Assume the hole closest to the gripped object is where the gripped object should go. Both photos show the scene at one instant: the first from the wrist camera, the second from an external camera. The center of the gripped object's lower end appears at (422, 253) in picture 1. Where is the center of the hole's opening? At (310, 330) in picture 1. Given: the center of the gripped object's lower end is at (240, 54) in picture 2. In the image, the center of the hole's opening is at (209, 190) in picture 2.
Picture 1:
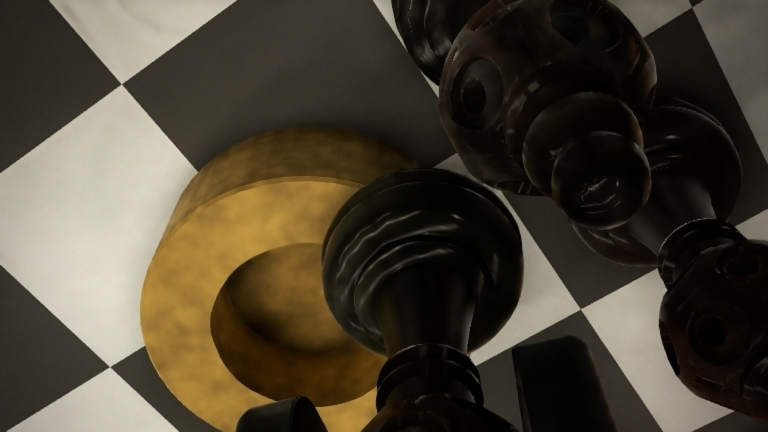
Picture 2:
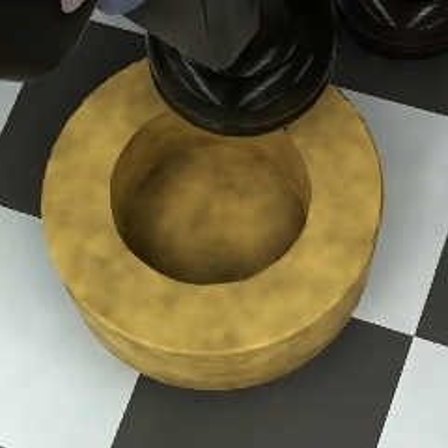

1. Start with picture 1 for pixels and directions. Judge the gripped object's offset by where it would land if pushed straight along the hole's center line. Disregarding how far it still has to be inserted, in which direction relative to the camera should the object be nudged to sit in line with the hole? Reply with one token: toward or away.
away

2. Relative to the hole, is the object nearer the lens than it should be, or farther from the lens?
Nearer

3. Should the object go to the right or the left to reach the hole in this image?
The left

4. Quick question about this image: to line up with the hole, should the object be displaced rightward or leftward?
It should be displaced leftward.

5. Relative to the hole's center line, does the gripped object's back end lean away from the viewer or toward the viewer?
away

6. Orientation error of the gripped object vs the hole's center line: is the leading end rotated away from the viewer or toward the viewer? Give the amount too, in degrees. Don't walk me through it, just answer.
4 degrees toward

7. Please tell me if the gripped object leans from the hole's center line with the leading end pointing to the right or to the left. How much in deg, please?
2 degrees right

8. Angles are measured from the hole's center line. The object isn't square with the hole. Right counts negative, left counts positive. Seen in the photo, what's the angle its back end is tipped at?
2°
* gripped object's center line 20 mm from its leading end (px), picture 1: (429, 347)
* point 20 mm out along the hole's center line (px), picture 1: (302, 420)
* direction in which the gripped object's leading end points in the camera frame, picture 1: [0.00, -0.53, 0.85]
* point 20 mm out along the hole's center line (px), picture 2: (200, 122)
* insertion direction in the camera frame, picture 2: [0.11, 0.28, 0.95]
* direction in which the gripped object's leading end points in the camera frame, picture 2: [0.09, 0.21, 0.97]
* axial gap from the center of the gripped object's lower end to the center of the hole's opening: 2.1 mm
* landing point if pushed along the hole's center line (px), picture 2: (241, 62)
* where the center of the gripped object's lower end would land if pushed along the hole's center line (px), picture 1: (421, 245)

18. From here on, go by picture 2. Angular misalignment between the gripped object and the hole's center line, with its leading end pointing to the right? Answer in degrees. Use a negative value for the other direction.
-1

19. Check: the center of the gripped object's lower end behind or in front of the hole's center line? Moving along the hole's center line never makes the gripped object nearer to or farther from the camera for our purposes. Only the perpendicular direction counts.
behind

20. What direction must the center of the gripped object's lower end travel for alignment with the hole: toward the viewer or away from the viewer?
toward
